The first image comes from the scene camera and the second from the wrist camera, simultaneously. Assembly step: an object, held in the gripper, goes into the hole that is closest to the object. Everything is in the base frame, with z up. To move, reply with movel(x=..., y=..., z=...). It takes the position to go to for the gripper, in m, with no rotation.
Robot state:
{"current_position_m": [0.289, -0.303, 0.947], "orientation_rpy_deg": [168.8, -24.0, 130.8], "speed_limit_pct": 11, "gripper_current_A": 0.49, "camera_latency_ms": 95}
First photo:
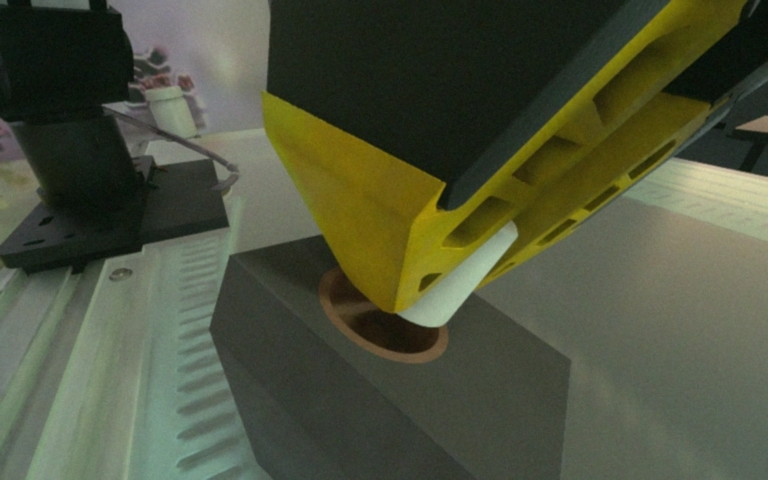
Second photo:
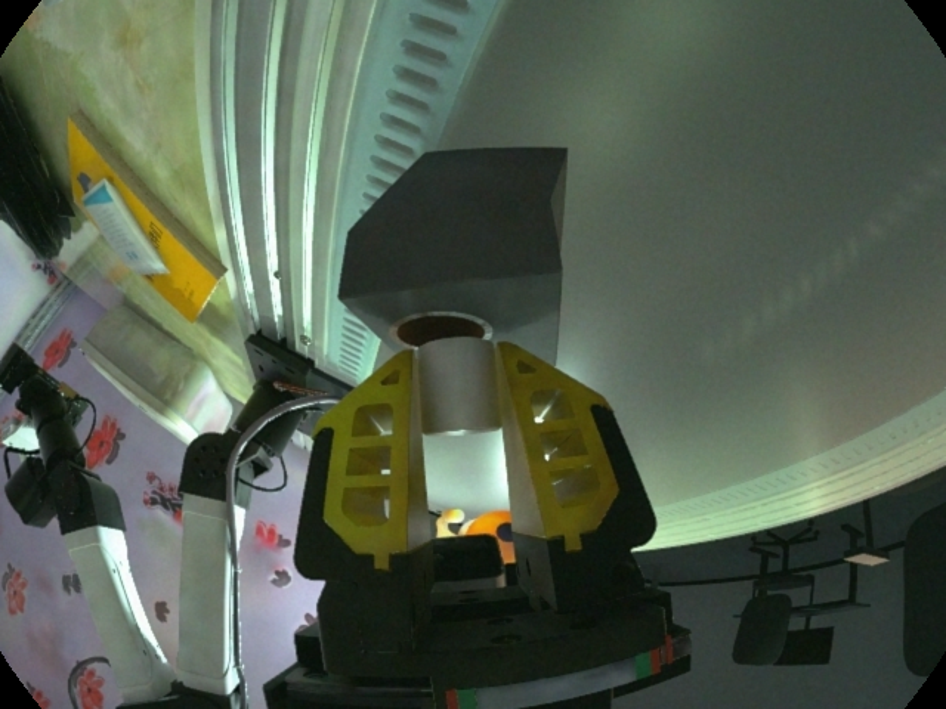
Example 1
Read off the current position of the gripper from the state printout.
[0.289, -0.303, 0.947]
